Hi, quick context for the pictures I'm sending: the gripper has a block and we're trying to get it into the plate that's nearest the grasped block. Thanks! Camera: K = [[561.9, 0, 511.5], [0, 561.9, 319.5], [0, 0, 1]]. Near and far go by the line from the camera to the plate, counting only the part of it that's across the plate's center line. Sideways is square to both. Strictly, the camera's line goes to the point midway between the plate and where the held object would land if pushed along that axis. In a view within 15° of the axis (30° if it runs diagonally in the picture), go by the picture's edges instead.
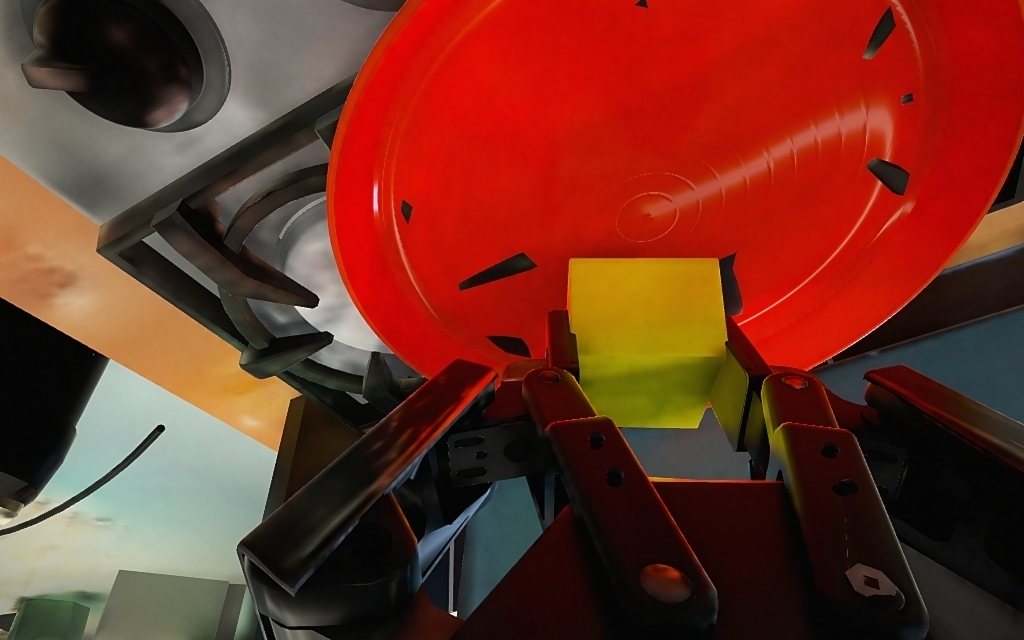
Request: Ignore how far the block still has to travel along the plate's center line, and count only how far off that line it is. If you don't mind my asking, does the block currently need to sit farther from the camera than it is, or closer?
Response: closer
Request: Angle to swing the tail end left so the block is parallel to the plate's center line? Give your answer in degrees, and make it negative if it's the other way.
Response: -6.4
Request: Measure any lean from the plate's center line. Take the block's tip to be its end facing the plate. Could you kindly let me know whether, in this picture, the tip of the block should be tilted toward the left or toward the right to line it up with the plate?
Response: The tip should be tilted toward the left.
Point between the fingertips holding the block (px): [635, 339]
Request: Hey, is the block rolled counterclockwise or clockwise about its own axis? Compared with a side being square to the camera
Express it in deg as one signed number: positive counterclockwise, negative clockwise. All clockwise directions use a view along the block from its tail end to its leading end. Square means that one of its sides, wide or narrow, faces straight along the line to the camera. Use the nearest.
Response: -11.5
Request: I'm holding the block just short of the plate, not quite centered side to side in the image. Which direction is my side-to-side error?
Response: Leftward.
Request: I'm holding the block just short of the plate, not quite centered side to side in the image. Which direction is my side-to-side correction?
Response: Rightward.
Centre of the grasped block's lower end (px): [634, 304]
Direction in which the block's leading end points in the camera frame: [0.04, -0.78, 0.62]
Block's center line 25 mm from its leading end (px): [643, 374]
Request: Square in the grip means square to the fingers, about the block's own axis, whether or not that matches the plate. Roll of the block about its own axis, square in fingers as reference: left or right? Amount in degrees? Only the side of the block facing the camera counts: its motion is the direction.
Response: Right, 0.4°
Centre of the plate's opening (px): [658, 251]
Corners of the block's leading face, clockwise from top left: [569, 257], [718, 257], [689, 343], [564, 342]
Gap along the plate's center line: 6.1 mm
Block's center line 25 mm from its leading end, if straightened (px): [652, 371]
